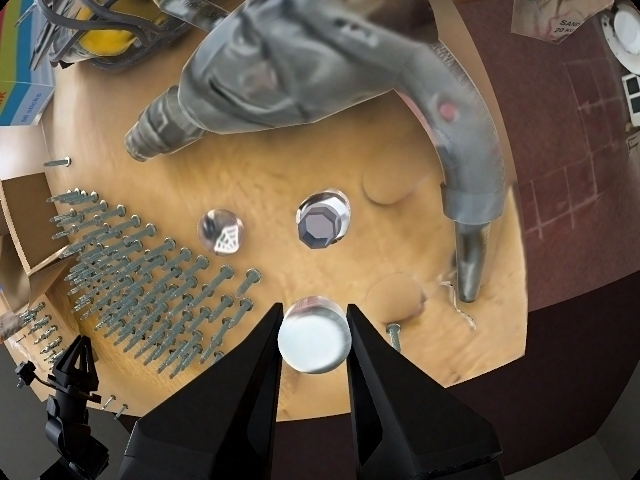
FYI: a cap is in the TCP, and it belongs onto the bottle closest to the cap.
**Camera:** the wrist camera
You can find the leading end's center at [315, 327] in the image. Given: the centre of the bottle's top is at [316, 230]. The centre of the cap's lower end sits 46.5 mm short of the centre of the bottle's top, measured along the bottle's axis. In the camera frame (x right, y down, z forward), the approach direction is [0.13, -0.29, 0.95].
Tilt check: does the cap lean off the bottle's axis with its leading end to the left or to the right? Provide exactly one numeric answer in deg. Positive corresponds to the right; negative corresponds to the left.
-1

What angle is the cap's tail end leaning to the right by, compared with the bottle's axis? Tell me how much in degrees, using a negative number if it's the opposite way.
+1

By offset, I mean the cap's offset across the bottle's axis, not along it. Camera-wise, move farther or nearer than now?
Nearer

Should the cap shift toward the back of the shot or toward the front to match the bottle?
Toward the front

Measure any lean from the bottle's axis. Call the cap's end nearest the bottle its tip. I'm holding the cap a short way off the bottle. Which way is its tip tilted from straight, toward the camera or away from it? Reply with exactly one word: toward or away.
away

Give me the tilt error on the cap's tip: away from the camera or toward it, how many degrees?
Away from the camera, 20°

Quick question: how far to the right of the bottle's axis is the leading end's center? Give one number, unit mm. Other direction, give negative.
+14
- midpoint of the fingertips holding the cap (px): [314, 314]
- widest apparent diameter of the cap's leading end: 65 px
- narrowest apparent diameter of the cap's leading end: 60 px
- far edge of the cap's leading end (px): [305, 354]
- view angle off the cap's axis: 17 deg
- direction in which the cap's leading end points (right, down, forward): [0.00, 0.03, 1.00]
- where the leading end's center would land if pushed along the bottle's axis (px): [326, 280]
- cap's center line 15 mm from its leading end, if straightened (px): [309, 349]
